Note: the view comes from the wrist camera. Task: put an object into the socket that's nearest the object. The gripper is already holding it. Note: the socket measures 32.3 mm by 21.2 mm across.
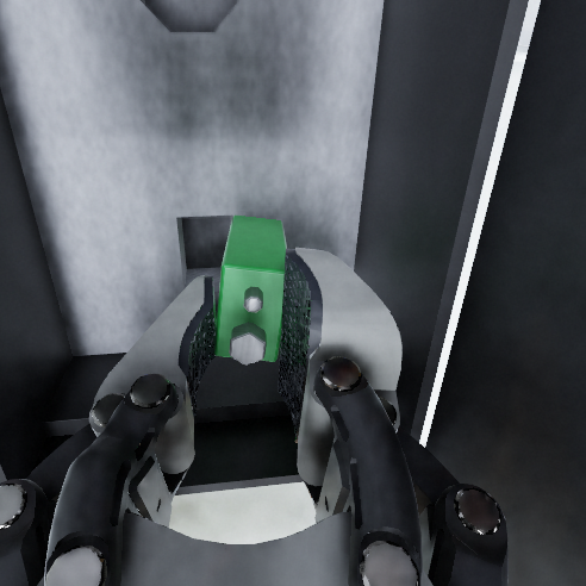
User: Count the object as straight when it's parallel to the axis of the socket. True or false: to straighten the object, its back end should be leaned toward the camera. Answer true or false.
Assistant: false
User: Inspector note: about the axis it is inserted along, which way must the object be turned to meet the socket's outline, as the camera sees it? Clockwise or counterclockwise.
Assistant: counterclockwise
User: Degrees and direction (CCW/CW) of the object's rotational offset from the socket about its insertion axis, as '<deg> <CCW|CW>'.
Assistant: 7 CW
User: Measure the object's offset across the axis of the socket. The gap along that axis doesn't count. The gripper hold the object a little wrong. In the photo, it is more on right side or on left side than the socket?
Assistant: Right side
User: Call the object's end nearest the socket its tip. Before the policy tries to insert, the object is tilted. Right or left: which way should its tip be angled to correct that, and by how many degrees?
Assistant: Left, 7 degrees
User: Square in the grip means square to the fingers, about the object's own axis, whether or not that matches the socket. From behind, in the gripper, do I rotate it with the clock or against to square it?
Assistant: against
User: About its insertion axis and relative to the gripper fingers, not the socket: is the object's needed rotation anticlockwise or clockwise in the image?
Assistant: anticlockwise
